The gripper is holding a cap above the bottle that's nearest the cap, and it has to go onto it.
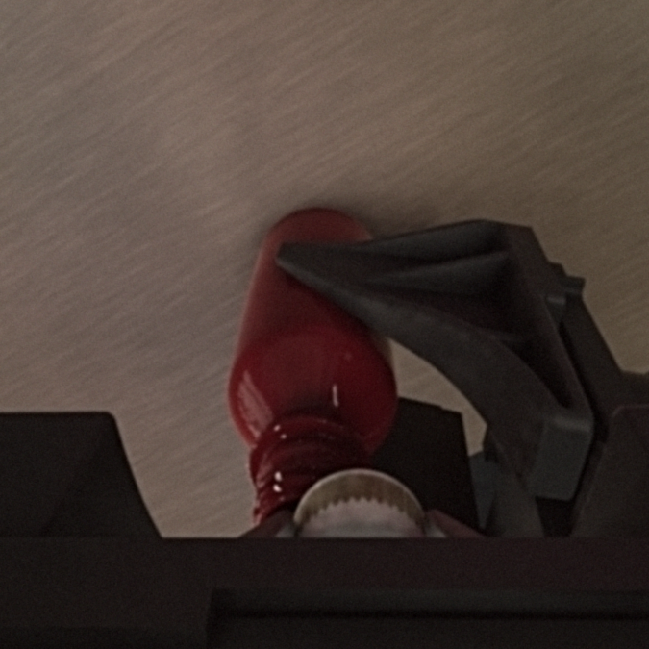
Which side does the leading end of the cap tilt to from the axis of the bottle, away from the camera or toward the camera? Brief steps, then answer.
If it were straight, the cap would be seen about 49° from end-on
It's seen about 37° from end-on
Its back end leans 49 - 37 = 12° toward the camera, so its leading end points away from the camera
=> Away
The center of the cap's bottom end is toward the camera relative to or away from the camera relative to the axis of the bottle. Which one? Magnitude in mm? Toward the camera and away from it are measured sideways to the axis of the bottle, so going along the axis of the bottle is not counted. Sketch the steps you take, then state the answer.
Leading end at [359, 530], bottle at [306, 532]
Gap along the axis ≈ 6.8 mm
Pushed straight on, it lands at [358, 505]
Its miss has a component of 27.8 px toward the camera
Scale that way ≈ 3.18 px/mm
Offset = 27.8 / 3.18 = 8.7 mm
=> 8.7 mm toward
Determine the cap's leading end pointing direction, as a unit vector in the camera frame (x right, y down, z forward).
[0.03, -0.12, 0.99]
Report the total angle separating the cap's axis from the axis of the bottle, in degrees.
12
